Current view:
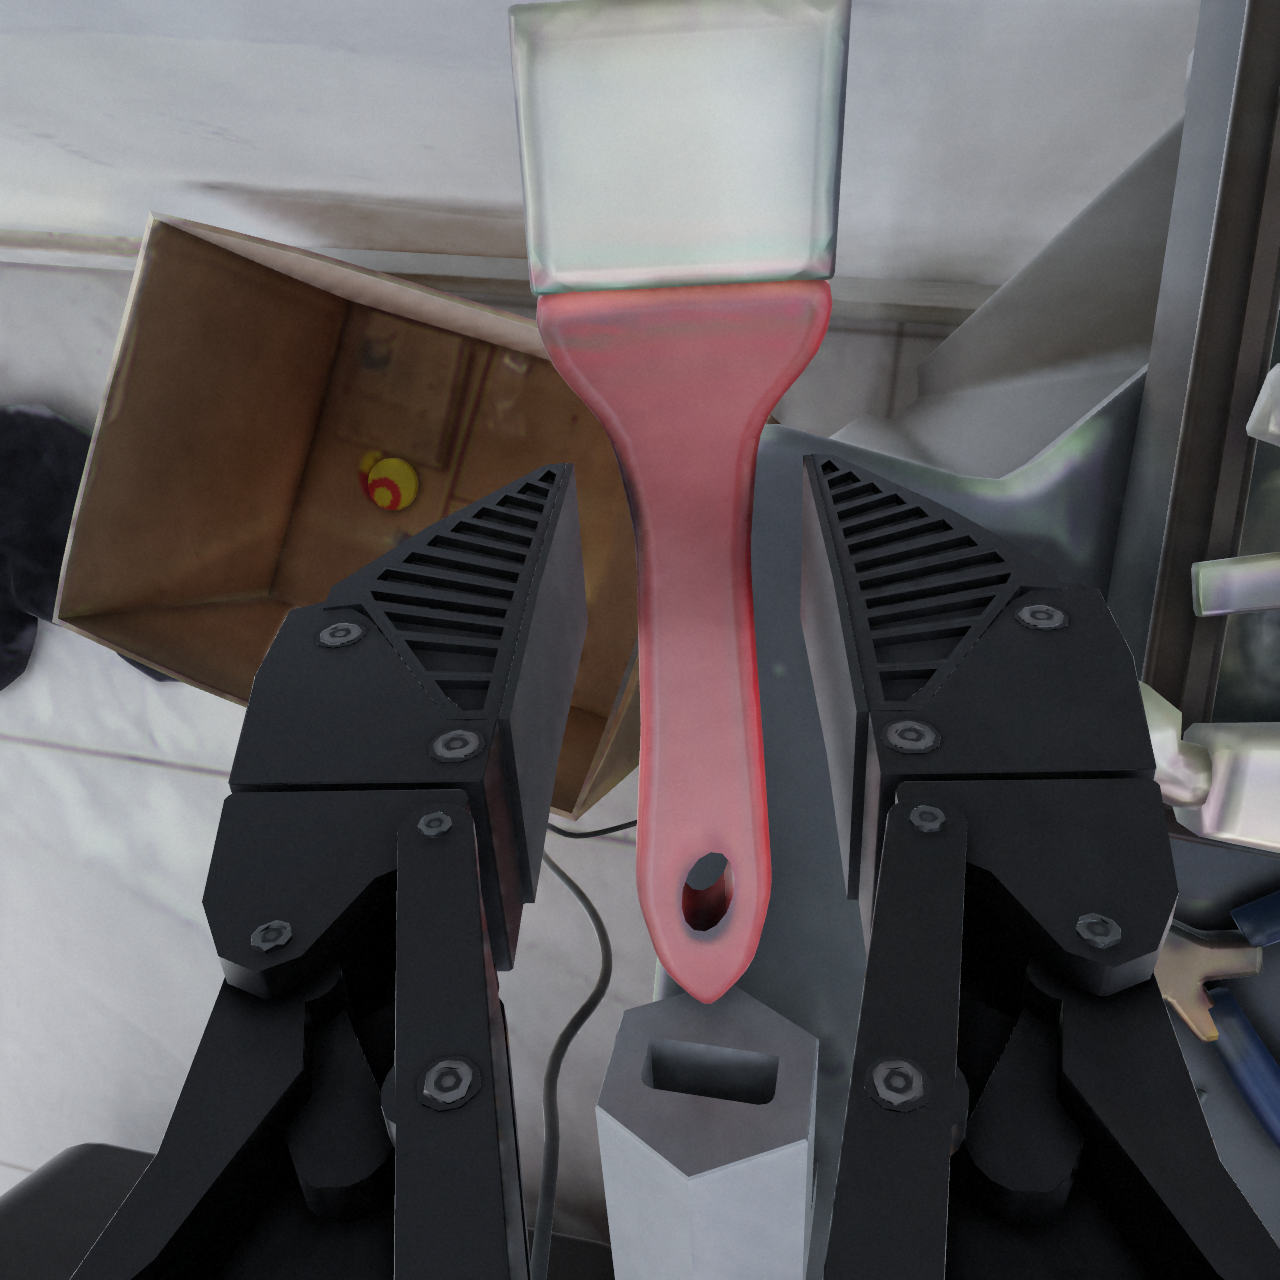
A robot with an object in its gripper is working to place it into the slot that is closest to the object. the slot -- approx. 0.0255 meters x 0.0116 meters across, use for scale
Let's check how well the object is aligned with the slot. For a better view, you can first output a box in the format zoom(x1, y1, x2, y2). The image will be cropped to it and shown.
zoom(390, 640, 930, 1180)
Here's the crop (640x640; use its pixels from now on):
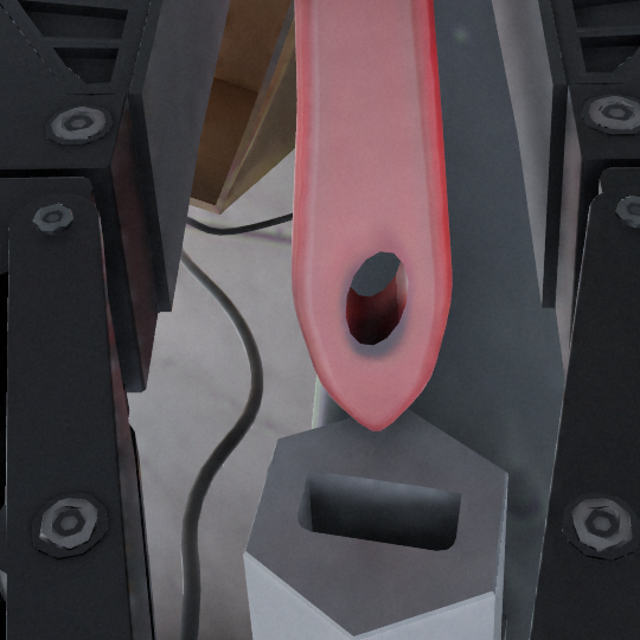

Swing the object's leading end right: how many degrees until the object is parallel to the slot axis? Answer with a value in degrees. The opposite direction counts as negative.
0

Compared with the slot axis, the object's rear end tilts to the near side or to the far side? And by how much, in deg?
0 degrees

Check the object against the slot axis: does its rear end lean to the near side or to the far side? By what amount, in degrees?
0 degrees

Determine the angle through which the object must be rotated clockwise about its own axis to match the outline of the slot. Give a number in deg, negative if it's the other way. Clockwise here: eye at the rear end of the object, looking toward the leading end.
11

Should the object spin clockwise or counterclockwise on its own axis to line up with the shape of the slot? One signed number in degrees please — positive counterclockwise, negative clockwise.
-11

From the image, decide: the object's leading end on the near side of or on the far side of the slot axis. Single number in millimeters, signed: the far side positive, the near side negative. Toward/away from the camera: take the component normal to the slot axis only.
11.6

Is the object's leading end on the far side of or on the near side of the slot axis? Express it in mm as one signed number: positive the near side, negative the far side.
-11.6
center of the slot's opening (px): (378, 510)
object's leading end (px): (375, 412)
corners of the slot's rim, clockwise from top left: (308, 469), (462, 492), (453, 554), (293, 528)
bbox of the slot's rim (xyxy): [293, 469, 462, 554]
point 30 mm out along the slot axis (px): (374, 378)
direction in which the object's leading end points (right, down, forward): [0.05, 0.85, 0.52]
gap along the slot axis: 9.5 mm
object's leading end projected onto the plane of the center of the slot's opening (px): (376, 451)
